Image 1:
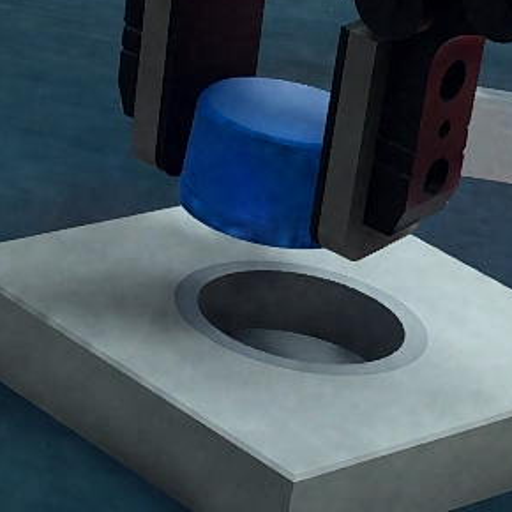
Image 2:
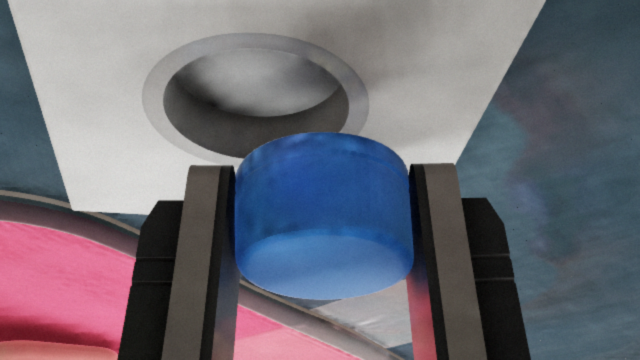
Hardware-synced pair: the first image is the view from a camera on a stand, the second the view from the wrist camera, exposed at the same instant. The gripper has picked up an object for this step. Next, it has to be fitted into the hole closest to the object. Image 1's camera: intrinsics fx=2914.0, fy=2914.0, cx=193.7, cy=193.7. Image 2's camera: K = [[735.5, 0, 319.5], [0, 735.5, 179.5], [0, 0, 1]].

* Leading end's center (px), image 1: (270, 212)
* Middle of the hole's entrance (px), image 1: (301, 315)
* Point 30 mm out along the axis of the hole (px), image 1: (337, 137)
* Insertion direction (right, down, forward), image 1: [-0.17, 0.91, 0.37]
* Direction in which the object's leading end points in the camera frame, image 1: [-0.18, 0.91, 0.37]
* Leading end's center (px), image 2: (322, 178)
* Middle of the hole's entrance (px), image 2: (257, 109)
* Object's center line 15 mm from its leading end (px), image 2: (323, 257)
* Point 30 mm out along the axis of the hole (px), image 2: (250, 264)
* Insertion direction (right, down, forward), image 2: [-0.01, -0.86, 0.52]
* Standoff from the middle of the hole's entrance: 12 mm
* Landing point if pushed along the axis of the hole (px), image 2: (321, 119)
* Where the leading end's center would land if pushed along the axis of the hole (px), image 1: (256, 283)
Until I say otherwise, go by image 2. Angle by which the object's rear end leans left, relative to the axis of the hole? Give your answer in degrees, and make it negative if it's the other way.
0
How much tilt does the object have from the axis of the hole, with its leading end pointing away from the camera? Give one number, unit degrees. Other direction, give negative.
-1
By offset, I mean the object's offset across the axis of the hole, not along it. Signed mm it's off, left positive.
-12 mm
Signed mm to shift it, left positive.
12 mm
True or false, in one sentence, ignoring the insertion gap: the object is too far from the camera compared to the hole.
True, it is too far from the camera.
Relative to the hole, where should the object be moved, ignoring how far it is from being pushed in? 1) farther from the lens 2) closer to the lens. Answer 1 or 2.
2
